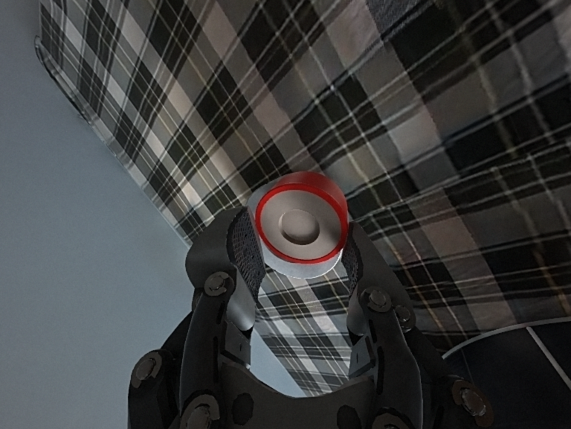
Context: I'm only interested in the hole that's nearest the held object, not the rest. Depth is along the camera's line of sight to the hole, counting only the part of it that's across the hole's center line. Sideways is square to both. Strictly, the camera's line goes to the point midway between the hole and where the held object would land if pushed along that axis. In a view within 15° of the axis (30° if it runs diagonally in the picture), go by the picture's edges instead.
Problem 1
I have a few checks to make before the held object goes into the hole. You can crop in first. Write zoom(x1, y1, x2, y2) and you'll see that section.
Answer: zoom(190, 90, 430, 330)
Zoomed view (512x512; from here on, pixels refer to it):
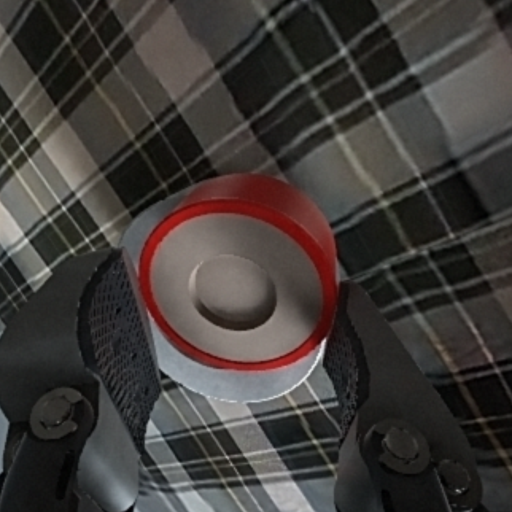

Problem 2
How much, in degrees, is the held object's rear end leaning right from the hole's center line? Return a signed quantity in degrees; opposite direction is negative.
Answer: 10

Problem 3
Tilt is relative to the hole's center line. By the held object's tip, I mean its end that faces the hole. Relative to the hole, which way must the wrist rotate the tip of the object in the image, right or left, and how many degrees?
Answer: Right, 10 degrees

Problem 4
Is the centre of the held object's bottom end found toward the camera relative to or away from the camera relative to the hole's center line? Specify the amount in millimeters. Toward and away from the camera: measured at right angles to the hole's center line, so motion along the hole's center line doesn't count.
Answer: 32 mm toward

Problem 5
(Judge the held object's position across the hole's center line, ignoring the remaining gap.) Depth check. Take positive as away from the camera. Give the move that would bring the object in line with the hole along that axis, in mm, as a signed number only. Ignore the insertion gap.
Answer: +32

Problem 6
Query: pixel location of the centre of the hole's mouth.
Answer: [206, 309]

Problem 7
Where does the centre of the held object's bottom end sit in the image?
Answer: [248, 253]

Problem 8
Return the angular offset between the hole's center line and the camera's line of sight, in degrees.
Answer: 39

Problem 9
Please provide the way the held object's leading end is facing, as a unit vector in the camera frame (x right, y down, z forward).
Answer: [0.28, -0.48, 0.83]

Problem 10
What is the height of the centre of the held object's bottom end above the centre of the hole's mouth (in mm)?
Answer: 4

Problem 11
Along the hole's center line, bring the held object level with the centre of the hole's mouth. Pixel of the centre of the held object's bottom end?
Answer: [253, 248]
